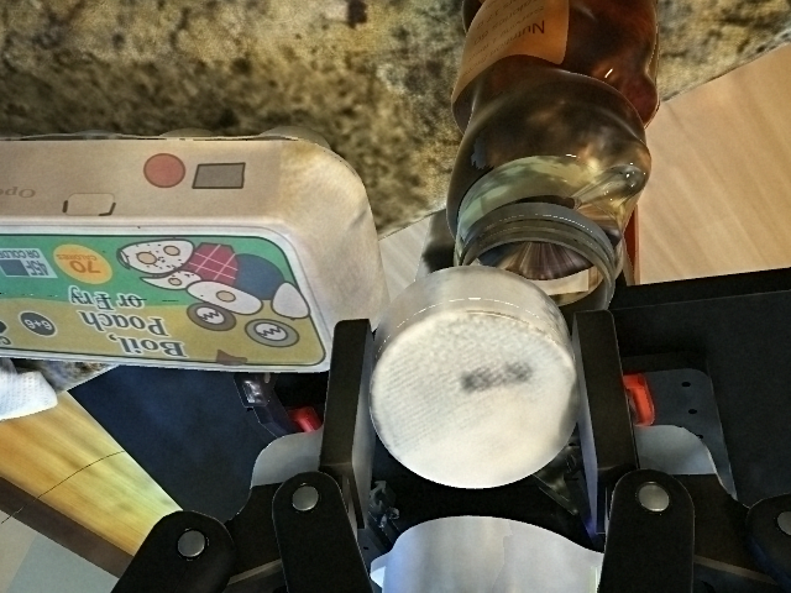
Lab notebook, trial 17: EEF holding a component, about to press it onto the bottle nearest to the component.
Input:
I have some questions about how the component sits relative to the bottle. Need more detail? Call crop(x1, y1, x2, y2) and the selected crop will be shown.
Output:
crop(220, 50, 680, 510)
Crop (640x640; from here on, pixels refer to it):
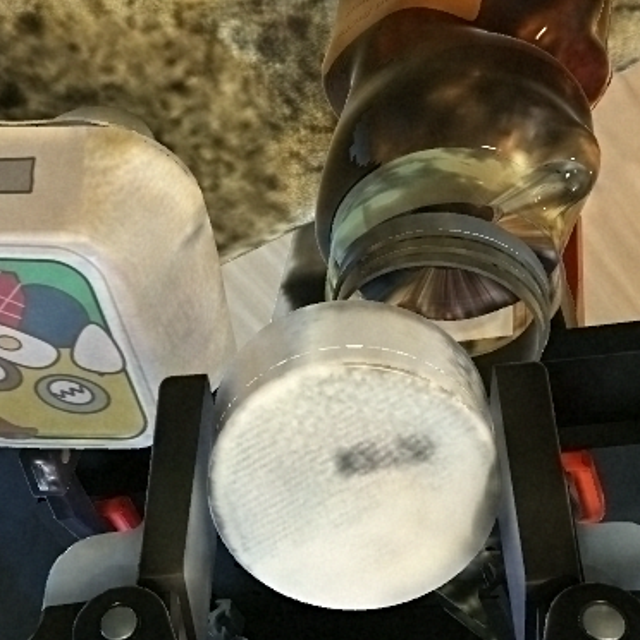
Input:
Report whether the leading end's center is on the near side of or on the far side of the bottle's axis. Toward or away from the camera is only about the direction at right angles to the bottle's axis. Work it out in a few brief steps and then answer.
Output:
Leading end at [350, 425], bottle at [436, 338]
Gap along the axis ≈ 19.2 mm
Pushed straight on, it lands at [365, 333]
Its miss has a component of 4.3 px to the far side
Scale that way ≈ 4.36 px/mm
Offset = 4.3 / 4.36 = 1.0 mm
Answer: far side
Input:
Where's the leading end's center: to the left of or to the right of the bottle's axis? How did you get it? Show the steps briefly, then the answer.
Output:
Leading end at [350, 425], bottle at [436, 338]
Gap along the axis ≈ 19.2 mm
Pushed straight on, it lands at [365, 333]
Its miss has a component of 71.2 px left
Scale that way ≈ 6.35 px/mm
Offset = 71.2 / 6.35 = 11.2 mm
Answer: left
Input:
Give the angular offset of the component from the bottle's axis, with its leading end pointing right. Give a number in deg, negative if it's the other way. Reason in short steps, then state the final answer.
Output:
Leading end at [350, 425]
10 mm back along its center line: [351, 459]
If it were straight, that would be at [341, 478]
The difference has a component of 8.1 px right
At about 7.08 px/mm, that's 8.1 / 7.08 = 1.1 mm
Its back end leans asin(1.1 / 10) = 6° that way, so its leading end points left
Answer: -6
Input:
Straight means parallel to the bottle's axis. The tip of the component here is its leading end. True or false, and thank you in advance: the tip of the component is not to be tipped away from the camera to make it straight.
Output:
True
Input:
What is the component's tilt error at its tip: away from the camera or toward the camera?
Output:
The tip is off by 22° away from the camera.
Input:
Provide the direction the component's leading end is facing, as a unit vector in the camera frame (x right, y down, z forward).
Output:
[0.06, -0.42, 0.91]
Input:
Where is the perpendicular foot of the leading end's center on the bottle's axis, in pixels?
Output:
[426, 431]
